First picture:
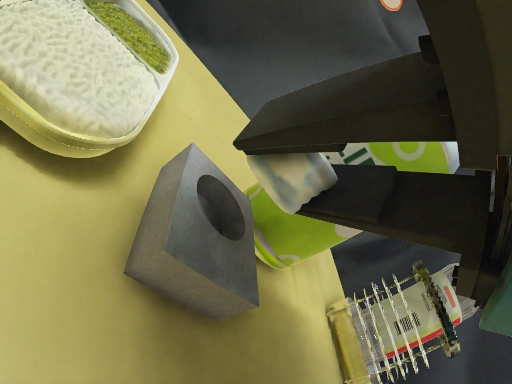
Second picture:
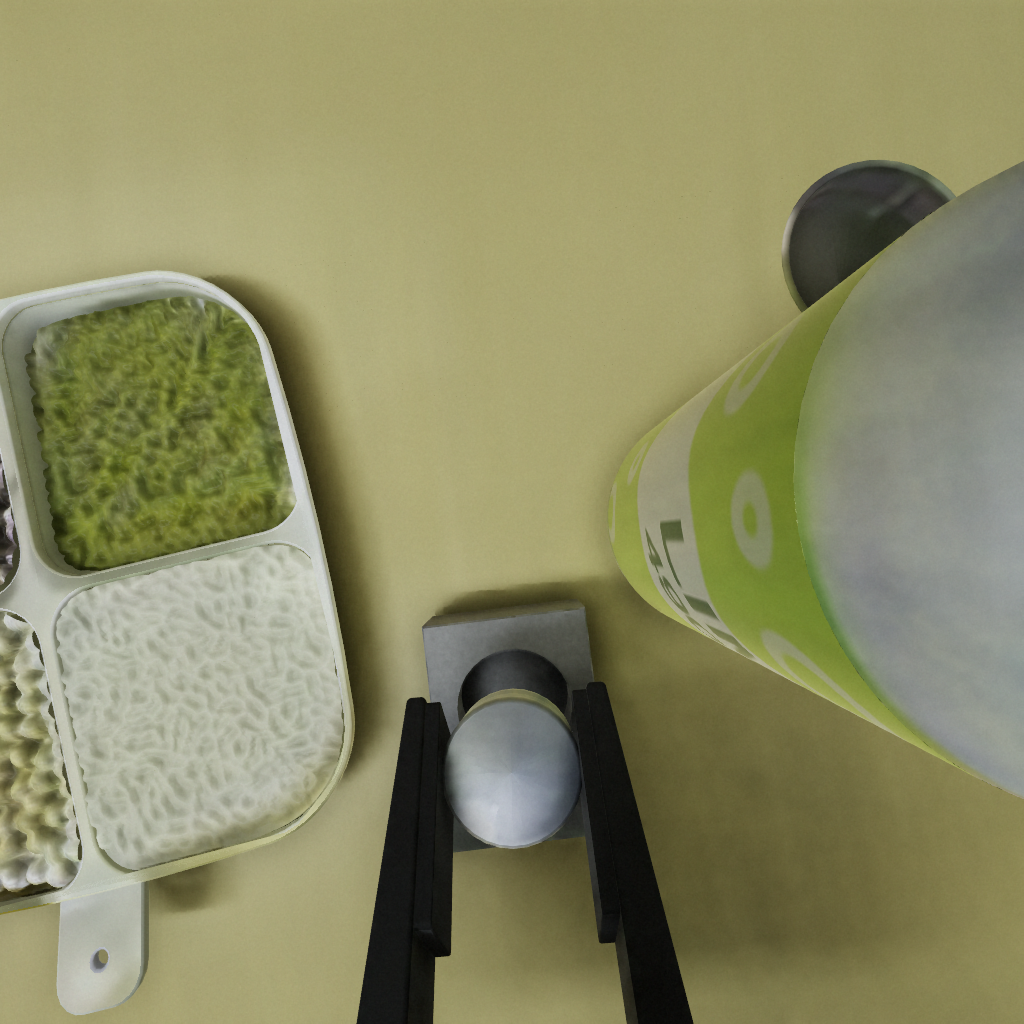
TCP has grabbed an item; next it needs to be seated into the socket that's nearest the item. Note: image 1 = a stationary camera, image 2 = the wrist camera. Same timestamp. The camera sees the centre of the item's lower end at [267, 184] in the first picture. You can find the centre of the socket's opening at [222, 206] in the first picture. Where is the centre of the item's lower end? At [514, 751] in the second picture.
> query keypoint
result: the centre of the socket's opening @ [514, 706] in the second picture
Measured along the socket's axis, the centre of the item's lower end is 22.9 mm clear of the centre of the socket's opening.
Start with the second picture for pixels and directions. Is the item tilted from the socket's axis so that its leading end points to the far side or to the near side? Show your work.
If it were straight, the item would be seen about 19° from end-on
It's seen about 11° from end-on
Its rear end leans 19 - 11 = 8° to the near side, so its leading end points to the far side
=> far side
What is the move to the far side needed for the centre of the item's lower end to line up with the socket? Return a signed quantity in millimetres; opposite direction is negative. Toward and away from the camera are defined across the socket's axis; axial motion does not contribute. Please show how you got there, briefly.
The second picture: leading end at [514, 751], socket at [514, 706]
The first picture: leading end at [267, 184], socket at [222, 206]
Let g be the gap along the axis, d the offset away from the second picture's camera, and s the offset to the right in the second picture
s ≈ 0.0 mm
In the second picture it looks 10.1 mm out along the axis: 0.27 g + 0.96 d = 10.1
In the first picture it looks 18.8 mm out along the axis: 0.89 g - 0.41 d + 0.2 s = 18.8
Solving: g = 23.0 mm, d = 4.1 mm
=> -4.1
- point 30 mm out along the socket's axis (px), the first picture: [282, 170]
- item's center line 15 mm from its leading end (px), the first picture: [300, 161]
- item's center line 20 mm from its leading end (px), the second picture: [511, 770]
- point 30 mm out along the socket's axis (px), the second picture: [514, 744]
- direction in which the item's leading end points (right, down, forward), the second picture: [0.03, 0.19, 0.98]
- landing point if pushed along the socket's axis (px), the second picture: [514, 721]
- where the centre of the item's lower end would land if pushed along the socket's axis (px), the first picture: [221, 212]
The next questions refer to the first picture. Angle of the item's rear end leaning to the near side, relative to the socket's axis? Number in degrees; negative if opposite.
-7
